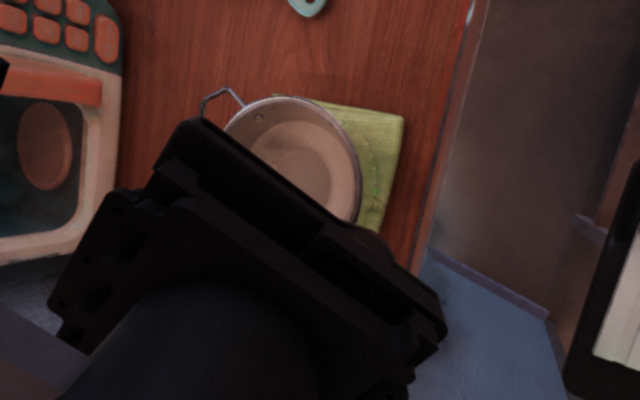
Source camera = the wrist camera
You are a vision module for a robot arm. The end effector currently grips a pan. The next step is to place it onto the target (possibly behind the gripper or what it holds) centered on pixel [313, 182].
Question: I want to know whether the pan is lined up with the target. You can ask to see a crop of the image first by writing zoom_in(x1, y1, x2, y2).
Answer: zoom_in(160, 50, 500, 390)
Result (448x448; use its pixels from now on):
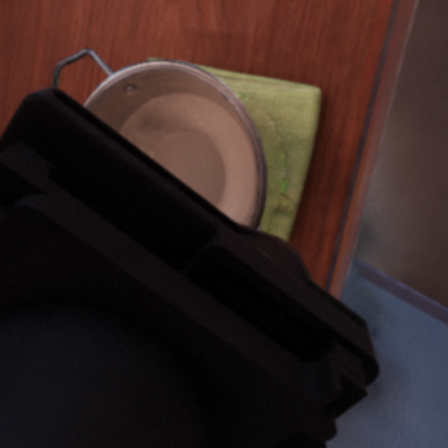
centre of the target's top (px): x=202, y=174
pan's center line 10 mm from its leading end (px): x=177, y=175
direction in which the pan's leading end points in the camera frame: [0.42, -0.09, 0.90]
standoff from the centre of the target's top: 30.0 mm
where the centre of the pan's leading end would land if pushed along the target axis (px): x=213, y=172
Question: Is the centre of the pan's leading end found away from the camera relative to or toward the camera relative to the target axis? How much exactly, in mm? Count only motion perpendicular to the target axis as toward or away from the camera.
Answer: toward, 6.8 mm
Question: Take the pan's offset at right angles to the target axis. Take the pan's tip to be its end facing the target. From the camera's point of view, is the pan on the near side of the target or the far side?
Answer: The near side.
